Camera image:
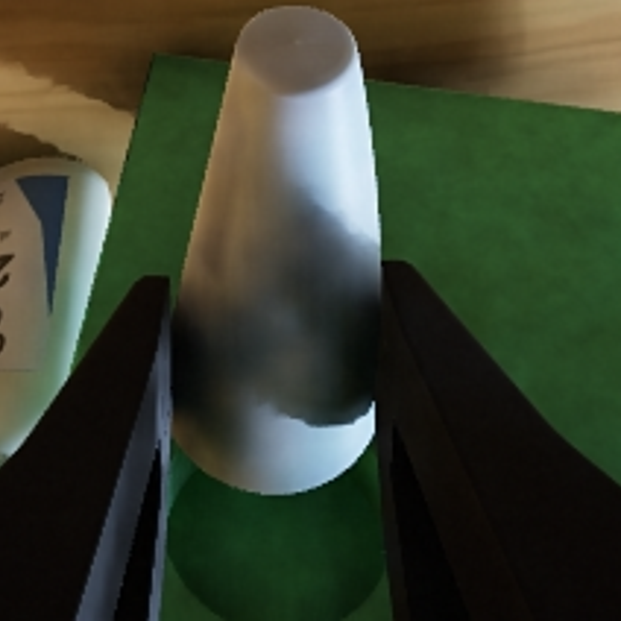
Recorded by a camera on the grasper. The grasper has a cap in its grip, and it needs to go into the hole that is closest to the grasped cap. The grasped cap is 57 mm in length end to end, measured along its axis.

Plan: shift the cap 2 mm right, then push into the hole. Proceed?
Yes. It's already straight, so go ahead.
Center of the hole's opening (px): [277, 508]
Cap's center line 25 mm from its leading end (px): [279, 268]
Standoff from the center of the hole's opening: 30 mm
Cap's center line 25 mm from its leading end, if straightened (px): [280, 267]
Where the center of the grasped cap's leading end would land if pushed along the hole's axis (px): [259, 497]
